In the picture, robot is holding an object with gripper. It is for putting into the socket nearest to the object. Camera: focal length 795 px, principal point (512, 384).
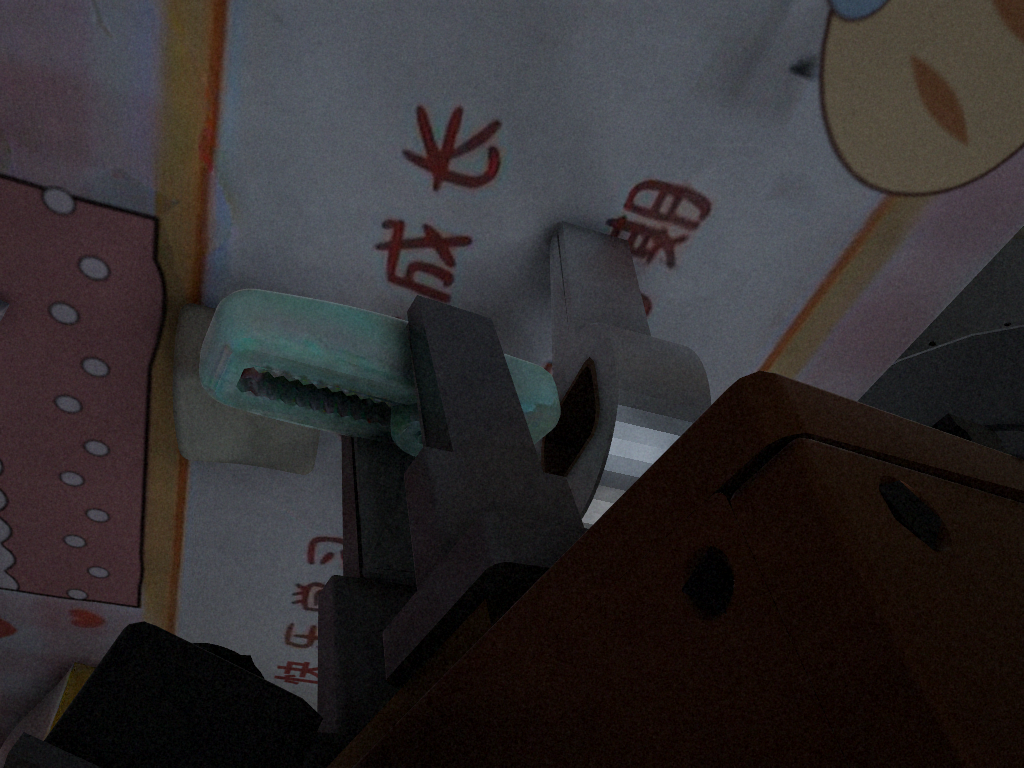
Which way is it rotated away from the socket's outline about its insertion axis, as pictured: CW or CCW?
CW
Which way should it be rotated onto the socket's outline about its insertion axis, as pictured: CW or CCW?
CCW
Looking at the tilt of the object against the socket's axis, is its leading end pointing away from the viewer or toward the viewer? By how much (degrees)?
13° away
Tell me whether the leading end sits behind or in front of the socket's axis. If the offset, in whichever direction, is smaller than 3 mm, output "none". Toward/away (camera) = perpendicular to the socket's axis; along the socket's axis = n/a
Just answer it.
In front
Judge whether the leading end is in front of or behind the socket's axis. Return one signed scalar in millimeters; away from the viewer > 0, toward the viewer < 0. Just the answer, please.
-7.6
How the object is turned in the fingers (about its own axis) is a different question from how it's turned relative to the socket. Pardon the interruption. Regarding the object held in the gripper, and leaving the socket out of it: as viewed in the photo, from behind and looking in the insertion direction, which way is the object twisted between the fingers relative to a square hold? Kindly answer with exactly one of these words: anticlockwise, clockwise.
clockwise
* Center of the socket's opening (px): (567, 430)
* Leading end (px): (541, 419)
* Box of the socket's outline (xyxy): [544, 367, 595, 492]
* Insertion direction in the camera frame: [0.94, 0.23, 0.25]
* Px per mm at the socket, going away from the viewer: 1.4
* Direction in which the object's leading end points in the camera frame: [0.86, 0.22, 0.46]
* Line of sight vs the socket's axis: 71°
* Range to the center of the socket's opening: 18.2 cm
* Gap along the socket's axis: 8.9 mm
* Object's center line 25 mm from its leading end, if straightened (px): (429, 393)
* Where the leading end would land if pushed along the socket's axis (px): (579, 428)
